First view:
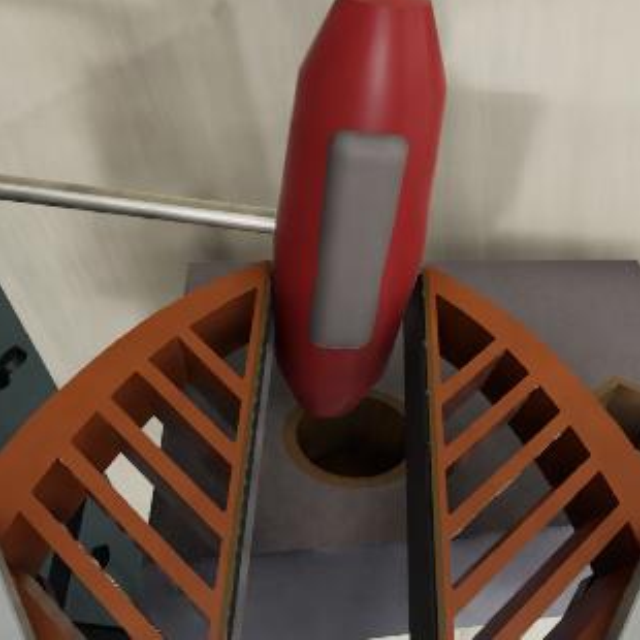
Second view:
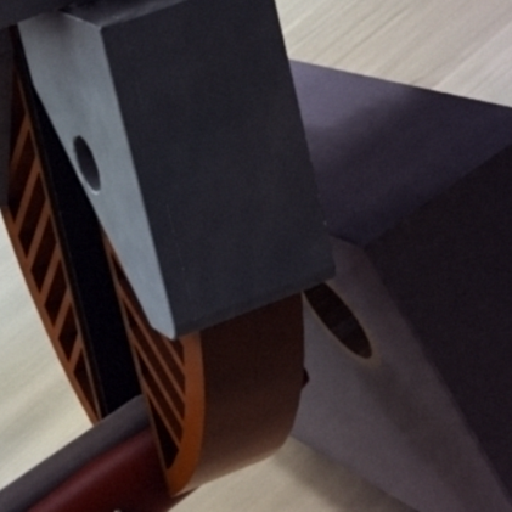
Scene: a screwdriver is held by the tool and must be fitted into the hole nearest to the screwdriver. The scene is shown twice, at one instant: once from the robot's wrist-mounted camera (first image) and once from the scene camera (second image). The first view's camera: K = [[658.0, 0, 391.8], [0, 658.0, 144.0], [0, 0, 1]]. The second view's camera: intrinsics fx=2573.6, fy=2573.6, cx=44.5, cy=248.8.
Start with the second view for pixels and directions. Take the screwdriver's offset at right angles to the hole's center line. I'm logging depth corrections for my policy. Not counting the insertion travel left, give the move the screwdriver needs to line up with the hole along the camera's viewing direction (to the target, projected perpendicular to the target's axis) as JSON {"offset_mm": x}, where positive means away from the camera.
{"offset_mm": 6.6}
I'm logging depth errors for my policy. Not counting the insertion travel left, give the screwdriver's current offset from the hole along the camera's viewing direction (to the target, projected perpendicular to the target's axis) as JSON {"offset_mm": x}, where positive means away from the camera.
{"offset_mm": -6.6}
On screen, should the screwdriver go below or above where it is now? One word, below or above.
above
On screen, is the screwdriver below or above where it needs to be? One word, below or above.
below
